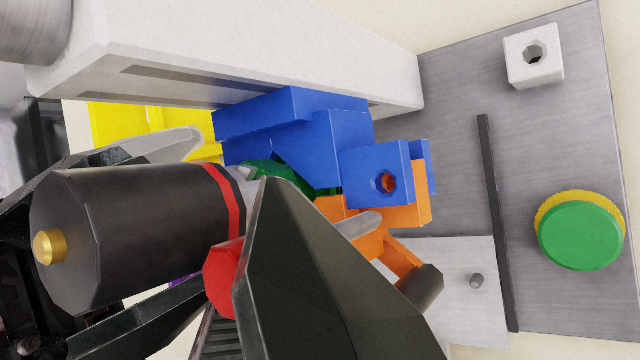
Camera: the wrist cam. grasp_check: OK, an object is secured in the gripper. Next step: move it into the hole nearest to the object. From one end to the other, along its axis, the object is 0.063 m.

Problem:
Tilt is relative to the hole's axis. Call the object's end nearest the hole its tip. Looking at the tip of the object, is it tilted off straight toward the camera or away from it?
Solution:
Toward

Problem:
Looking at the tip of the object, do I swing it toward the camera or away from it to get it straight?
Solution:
Away

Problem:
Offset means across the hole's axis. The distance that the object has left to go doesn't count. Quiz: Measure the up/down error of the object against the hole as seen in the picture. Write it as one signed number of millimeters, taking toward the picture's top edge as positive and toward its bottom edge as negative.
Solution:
-10.0 mm
